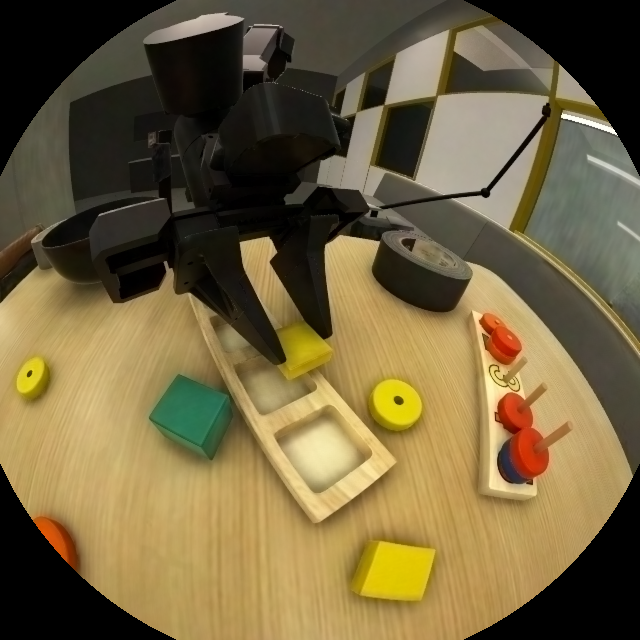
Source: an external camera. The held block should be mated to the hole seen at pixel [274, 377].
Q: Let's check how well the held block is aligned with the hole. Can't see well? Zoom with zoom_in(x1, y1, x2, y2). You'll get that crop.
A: zoom_in(200, 290, 370, 460)
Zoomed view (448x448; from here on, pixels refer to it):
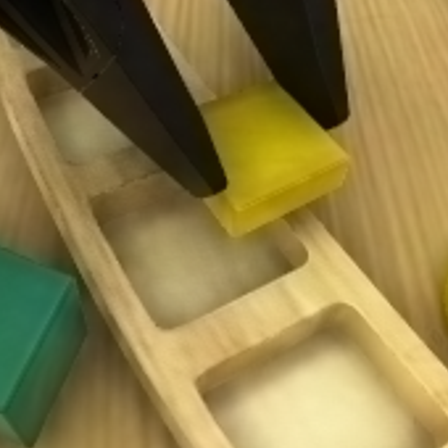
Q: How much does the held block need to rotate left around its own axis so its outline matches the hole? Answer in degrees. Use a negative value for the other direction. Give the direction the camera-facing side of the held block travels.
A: 2
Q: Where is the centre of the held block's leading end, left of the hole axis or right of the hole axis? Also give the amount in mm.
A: 11.3 mm right
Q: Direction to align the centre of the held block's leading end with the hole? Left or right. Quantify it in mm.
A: 11.3 mm left
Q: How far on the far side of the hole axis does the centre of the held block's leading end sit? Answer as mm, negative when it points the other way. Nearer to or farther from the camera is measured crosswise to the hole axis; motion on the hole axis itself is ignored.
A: 16.1
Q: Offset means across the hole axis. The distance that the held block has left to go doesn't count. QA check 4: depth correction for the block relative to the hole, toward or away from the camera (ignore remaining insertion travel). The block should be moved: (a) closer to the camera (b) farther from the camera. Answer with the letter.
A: a
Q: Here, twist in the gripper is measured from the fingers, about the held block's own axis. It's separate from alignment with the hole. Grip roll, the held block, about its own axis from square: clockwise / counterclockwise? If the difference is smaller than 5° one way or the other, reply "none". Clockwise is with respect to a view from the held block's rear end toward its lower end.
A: Clockwise
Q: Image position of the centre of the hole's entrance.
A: [197, 230]
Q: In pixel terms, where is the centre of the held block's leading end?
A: [252, 167]
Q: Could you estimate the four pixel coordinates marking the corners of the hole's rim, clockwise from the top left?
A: [84, 199], [227, 146], [316, 259], [160, 335]
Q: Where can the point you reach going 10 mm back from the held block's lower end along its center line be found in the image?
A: [257, 139]
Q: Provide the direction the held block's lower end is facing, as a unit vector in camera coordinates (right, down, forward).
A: [-0.18, 0.76, 0.63]
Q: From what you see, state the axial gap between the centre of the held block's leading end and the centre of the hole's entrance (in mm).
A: 5.8
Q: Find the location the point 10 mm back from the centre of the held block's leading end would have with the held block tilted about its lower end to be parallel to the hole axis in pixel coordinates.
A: [256, 139]
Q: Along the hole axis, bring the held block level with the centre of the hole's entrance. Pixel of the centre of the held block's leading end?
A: [249, 183]
